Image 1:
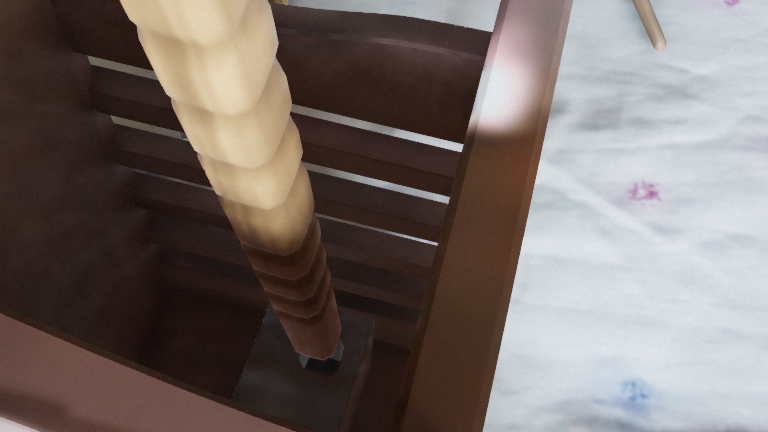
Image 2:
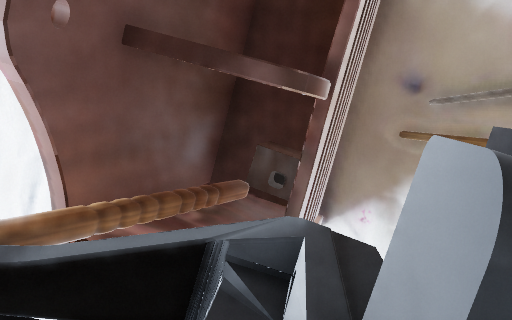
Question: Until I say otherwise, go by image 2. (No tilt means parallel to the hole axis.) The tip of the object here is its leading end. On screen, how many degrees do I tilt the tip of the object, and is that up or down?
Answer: 3°, up

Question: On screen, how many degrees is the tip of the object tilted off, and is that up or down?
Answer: 3°, down

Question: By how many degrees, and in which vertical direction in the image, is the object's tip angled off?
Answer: 3° down

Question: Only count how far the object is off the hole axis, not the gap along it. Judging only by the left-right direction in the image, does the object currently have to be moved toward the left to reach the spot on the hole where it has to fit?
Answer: No

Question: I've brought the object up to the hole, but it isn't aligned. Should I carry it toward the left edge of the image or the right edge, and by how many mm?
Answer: The right edge, 8.8 mm

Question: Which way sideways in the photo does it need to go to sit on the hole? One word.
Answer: right

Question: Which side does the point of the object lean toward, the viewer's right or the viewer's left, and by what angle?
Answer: The viewer's right, 8°

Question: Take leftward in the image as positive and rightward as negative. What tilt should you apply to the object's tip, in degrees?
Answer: 8°
